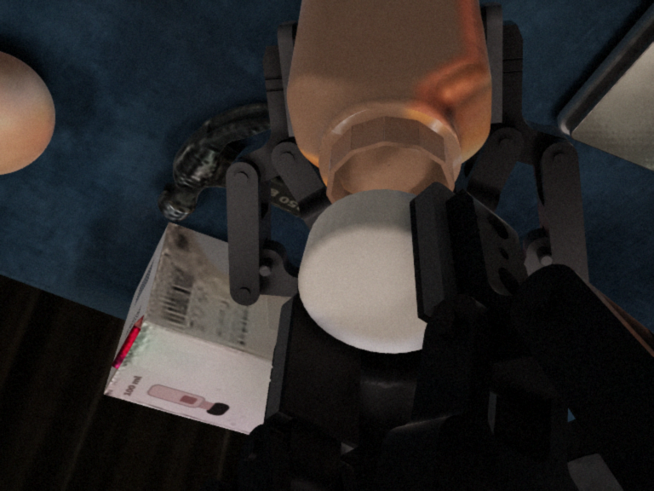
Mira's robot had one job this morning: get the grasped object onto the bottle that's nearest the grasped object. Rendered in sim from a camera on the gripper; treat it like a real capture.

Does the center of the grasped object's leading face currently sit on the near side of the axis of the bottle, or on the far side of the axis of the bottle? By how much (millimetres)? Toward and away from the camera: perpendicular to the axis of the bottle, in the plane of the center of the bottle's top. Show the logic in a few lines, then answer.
Leading end at (387, 255), bottle at (389, 190)
Gap along the axis ≈ 24.1 mm
Pushed straight on, it lands at (387, 189)
Its miss has a component of 1.4 px to the near side
Scale that way ≈ 2.61 px/mm
Offset = 1.4 / 2.61 = 0.5 mm
Answer: Near side, 0.5 mm
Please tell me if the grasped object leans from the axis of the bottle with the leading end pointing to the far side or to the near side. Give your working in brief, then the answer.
Leading end at (387, 255)
10 mm back along its center line: (384, 281)
If it were straight, that would be at (387, 287)
The difference has a component of 4.7 px to the near side
At about 2.54 px/mm, that's 4.7 / 2.54 = 1.9 mm
Its rear end leans asin(1.9 / 10) = 11° that way, so its leading end points to the far side
Answer: Far side
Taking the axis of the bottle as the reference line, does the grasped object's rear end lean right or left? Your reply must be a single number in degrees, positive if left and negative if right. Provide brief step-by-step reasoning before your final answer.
Leading end at (387, 255)
10 mm back along its center line: (384, 281)
If it were straight, that would be at (387, 287)
The difference has a component of 3.1 px left
At about 4.15 px/mm, that's 3.1 / 4.15 = 0.7 mm
Its rear end leans asin(0.7 / 10) = 4° that way, so its leading end points right
Answer: 4
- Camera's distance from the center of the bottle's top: 18.5 cm
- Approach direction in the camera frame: [0.06, -0.75, 0.66]
